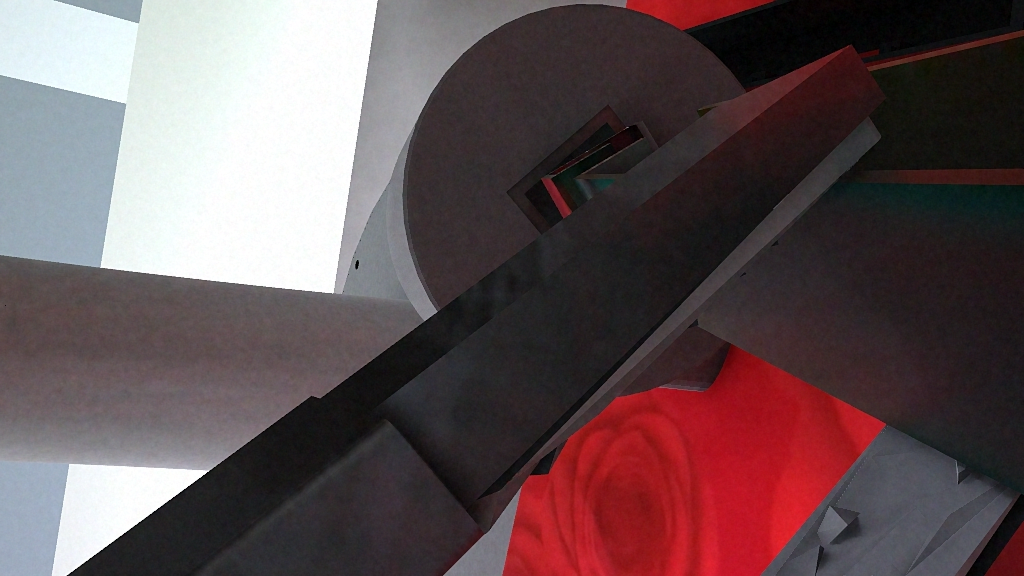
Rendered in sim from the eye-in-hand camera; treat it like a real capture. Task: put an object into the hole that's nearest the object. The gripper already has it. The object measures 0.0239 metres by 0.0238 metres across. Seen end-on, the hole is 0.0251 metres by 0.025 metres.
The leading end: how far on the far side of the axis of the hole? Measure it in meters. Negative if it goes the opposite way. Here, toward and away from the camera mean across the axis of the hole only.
0.0016

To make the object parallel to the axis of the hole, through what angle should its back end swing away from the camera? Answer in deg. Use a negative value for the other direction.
7

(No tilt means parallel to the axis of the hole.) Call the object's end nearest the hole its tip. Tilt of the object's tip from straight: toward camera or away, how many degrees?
Away, 7°

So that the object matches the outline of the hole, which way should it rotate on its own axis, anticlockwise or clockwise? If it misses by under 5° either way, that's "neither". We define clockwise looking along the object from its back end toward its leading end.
anticlockwise

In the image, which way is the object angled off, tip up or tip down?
Tip up

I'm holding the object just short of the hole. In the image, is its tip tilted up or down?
Up
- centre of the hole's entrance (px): (601, 201)
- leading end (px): (614, 198)
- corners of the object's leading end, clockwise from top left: (540, 178), (635, 122), (686, 217), (594, 272)
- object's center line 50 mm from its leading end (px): (689, 206)
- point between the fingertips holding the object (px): (898, 284)
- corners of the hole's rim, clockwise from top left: (523, 193), (606, 122), (675, 208), (595, 280)
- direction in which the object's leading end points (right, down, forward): [-0.12, -0.13, 0.98]
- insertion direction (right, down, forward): [-0.21, 0.00, 0.98]
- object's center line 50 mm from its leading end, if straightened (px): (716, 166)
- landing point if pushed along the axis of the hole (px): (608, 200)
